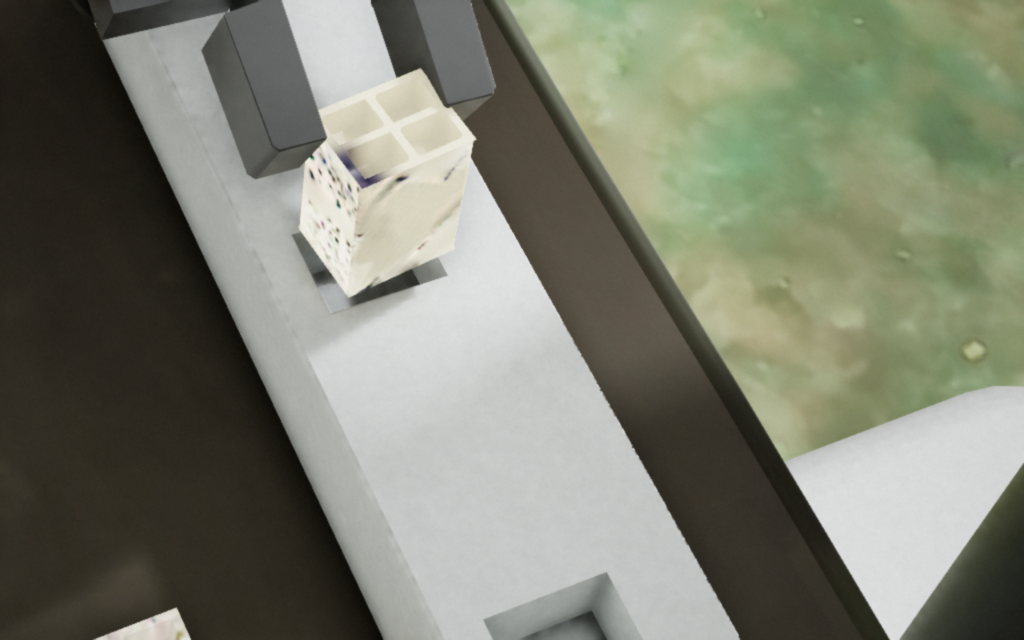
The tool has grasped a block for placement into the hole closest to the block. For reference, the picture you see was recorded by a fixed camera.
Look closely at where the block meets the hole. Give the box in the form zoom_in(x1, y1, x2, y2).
zoom_in(220, 90, 520, 390)
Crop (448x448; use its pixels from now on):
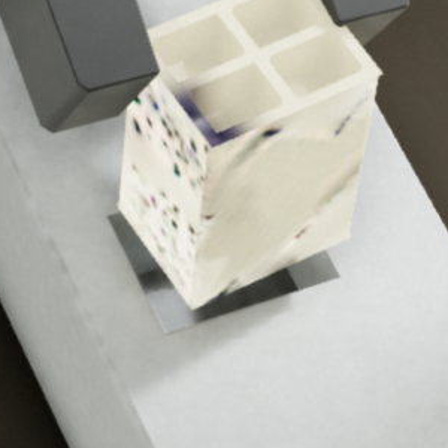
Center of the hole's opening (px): (223, 246)
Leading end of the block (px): (234, 220)
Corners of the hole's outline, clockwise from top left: (106, 216), (279, 163), (340, 277), (164, 333)
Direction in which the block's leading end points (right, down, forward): [-0.14, 0.56, 0.82]
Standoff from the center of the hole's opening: 0.64 cm
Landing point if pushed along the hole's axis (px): (228, 259)
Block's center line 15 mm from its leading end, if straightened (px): (247, 122)
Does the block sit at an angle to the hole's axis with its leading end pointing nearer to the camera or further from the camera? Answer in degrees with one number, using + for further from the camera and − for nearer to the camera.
-1
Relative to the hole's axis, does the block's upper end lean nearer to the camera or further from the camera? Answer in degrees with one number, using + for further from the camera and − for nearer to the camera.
1
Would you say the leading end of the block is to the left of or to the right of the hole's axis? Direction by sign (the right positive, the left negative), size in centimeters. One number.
0.07
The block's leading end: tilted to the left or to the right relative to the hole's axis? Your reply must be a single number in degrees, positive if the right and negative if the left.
0
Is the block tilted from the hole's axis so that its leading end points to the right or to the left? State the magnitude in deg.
0°
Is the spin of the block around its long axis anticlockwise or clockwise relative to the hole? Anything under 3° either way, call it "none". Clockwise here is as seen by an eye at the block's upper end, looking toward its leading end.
Anticlockwise
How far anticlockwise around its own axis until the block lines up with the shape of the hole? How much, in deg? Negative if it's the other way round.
-8
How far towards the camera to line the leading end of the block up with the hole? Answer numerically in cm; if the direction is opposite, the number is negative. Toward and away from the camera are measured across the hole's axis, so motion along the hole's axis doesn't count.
-0.14
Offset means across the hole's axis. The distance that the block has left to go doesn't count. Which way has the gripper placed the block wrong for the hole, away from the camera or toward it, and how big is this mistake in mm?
Toward the camera, 1.4 mm.
